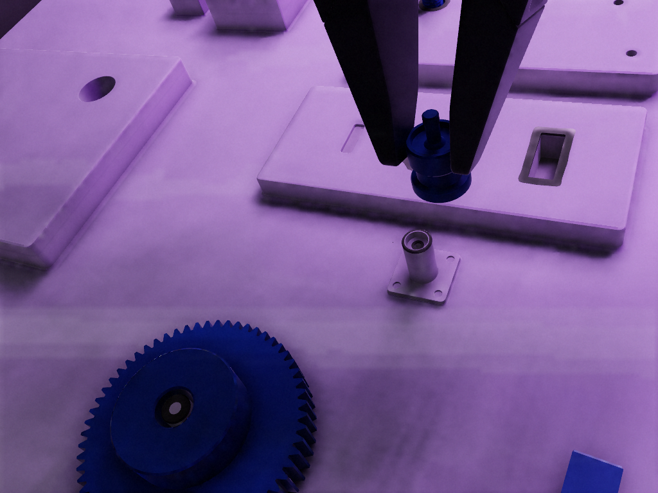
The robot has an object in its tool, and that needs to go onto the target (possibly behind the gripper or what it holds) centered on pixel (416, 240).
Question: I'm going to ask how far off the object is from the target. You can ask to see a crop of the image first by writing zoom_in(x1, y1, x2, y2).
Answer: zoom_in(360, 110, 550, 300)
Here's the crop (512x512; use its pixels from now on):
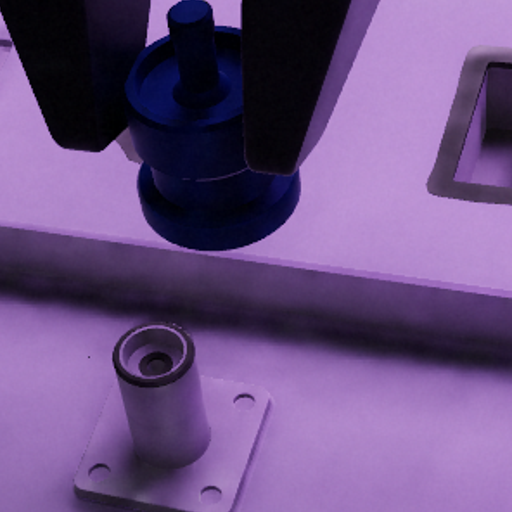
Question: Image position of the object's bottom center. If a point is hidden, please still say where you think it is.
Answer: [220, 197]
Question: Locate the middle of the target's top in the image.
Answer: [152, 351]
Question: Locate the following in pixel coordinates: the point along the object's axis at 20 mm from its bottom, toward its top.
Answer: [191, 30]
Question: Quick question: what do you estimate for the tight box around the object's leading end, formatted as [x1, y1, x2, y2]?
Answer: [142, 141, 301, 255]
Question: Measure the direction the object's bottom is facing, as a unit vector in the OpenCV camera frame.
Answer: [0.25, 0.62, 0.74]
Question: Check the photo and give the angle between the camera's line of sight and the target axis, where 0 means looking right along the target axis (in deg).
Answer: 39.3°
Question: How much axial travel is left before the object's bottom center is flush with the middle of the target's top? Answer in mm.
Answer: 19.3 mm
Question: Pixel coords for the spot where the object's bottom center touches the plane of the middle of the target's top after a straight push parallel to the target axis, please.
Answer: [241, 328]
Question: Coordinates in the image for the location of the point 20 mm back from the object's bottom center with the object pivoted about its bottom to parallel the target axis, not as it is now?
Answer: [195, 32]
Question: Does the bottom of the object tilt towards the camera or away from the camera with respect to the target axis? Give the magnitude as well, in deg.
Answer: Towards, 0.8°
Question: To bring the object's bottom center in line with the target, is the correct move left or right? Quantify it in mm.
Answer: Left, 9.1 mm
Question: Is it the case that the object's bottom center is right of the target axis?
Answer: Yes
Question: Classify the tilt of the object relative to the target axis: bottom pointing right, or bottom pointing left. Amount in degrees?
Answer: Right, 0.8°
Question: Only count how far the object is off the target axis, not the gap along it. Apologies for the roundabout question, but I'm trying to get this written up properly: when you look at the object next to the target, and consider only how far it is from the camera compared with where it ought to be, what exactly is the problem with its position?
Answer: It's too far from the camera
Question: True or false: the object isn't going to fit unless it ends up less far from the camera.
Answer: True
